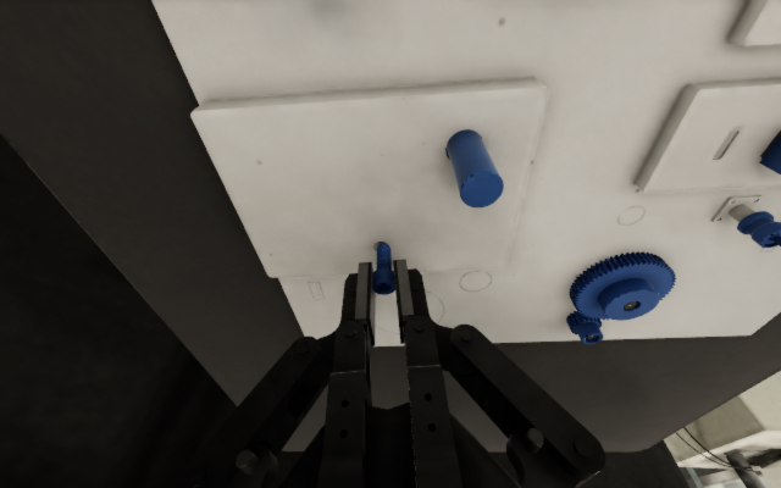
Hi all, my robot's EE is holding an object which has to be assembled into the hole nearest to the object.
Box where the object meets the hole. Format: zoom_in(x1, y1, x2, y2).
zoom_in(320, 180, 450, 310)
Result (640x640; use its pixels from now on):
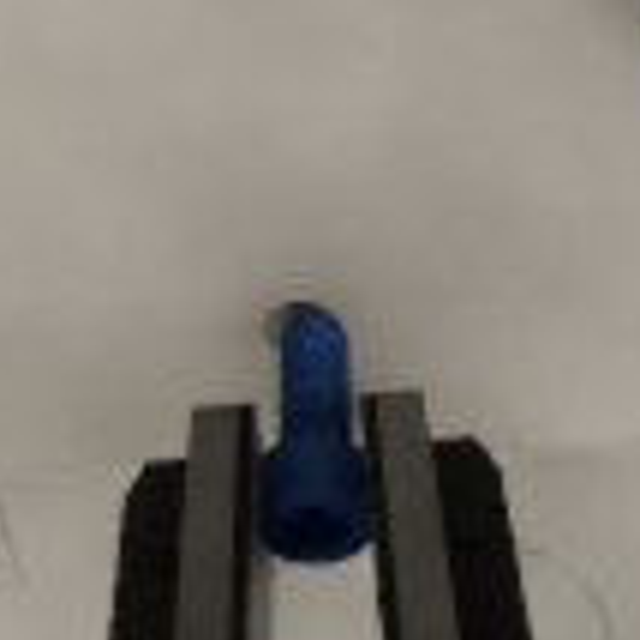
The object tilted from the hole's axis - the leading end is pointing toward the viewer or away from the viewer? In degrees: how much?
toward, 2.1 degrees
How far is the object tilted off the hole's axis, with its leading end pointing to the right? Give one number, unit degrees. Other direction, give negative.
-1.4
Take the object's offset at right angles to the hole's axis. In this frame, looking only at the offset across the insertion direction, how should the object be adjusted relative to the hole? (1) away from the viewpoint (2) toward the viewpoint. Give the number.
1
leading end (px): (314, 337)
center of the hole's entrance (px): (301, 331)
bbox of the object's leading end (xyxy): [279, 312, 349, 362]
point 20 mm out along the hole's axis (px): (295, 455)
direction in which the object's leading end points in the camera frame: [-0.02, -0.70, 0.72]
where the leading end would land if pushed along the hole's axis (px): (315, 318)
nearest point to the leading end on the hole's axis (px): (300, 350)
